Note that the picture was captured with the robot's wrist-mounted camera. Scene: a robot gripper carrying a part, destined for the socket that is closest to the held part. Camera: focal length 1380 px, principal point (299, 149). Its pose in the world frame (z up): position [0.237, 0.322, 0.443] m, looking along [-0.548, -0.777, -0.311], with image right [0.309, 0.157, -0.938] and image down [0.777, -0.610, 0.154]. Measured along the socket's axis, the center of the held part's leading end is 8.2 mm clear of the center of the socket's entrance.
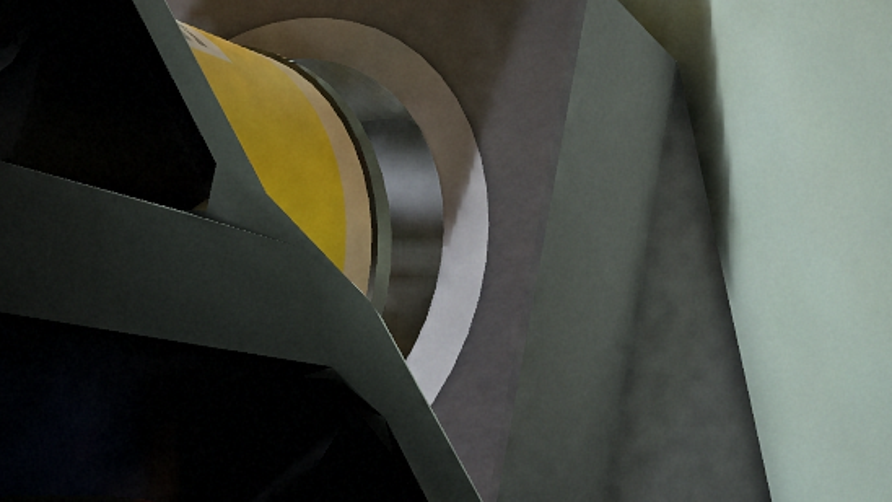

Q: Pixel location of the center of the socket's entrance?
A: (256, 256)
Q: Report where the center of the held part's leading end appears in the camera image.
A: (207, 261)
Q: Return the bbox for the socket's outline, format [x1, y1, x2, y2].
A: [97, 58, 442, 470]
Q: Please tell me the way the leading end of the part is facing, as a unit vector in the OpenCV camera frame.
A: [0.59, 0.19, 0.79]
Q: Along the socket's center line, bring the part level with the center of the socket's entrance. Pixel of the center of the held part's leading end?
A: (247, 277)
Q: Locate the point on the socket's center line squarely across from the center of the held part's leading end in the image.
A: (217, 238)
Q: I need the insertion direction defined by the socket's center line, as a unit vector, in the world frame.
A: [0.00, -0.70, -0.71]
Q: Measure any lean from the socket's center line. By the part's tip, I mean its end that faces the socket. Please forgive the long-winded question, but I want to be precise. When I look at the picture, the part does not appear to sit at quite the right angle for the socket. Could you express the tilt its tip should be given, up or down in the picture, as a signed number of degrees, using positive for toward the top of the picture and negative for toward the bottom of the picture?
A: -7°
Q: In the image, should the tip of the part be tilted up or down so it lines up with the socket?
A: down
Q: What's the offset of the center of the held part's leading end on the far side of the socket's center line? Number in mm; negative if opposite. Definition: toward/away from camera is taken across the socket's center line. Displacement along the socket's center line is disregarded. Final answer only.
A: 0.1
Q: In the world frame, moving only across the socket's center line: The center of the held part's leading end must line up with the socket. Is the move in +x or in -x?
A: -x
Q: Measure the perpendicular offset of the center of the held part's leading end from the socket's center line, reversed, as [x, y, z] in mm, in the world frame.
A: [-1.9, 1.7, -1.6]
